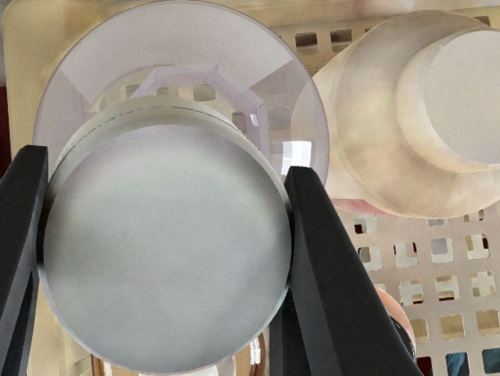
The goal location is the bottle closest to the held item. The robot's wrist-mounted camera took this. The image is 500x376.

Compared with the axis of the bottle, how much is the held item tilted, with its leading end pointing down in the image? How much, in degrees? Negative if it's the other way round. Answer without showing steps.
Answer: -9.7
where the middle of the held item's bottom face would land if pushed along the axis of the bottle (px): (157, 204)
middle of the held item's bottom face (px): (158, 205)
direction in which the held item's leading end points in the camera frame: [-0.10, 0.00, 1.00]
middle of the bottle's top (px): (193, 139)
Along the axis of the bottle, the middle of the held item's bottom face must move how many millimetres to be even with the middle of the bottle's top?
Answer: Can't tell exactly when looking along the axis: about 10 to 27 mm. A look from the side would settle it.
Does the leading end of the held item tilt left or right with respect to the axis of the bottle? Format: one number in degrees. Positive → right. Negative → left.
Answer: -1.9
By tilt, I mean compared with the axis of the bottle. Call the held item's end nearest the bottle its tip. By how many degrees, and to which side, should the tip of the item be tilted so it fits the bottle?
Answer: 1.9° to the right
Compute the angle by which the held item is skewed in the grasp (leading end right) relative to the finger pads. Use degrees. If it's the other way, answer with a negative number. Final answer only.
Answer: -0.8
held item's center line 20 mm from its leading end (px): (164, 235)
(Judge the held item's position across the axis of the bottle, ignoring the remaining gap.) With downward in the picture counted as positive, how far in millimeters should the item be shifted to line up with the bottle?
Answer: -10.6 mm
